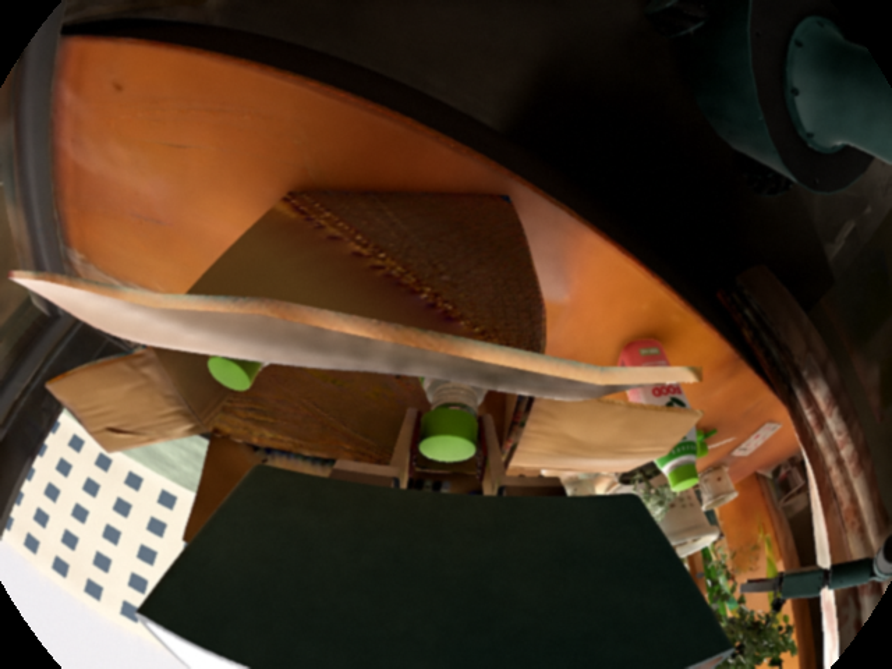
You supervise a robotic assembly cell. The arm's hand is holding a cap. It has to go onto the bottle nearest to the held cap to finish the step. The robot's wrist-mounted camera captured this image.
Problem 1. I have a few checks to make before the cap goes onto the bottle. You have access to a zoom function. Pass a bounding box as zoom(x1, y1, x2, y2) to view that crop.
zoom(390, 320, 530, 460)
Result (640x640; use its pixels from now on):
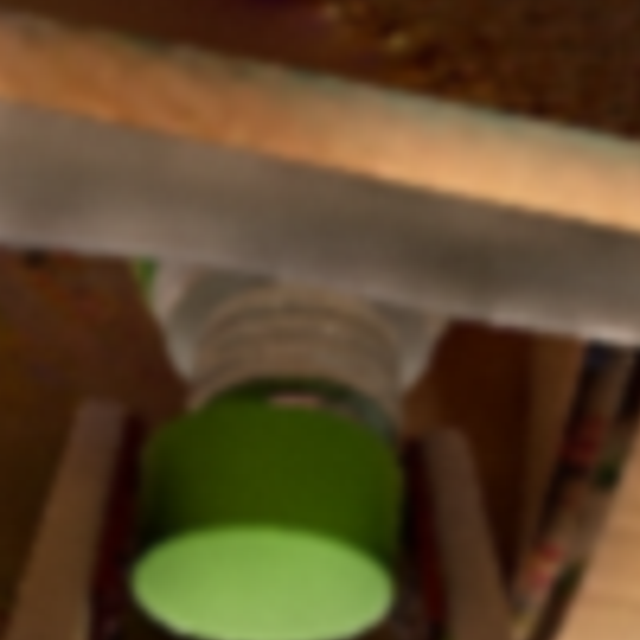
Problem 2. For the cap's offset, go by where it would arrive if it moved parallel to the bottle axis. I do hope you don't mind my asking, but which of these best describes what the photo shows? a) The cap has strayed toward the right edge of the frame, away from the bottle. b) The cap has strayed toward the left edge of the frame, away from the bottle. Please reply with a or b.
b
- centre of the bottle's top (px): (293, 437)
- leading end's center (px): (269, 474)
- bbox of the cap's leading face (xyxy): [137, 400, 400, 539]
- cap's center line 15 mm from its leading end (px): (262, 583)
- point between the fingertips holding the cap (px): (267, 481)
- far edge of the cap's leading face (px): (265, 539)
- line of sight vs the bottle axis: 55°
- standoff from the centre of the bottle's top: 5.5 mm
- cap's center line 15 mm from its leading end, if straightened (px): (262, 582)
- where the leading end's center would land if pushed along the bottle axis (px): (271, 437)
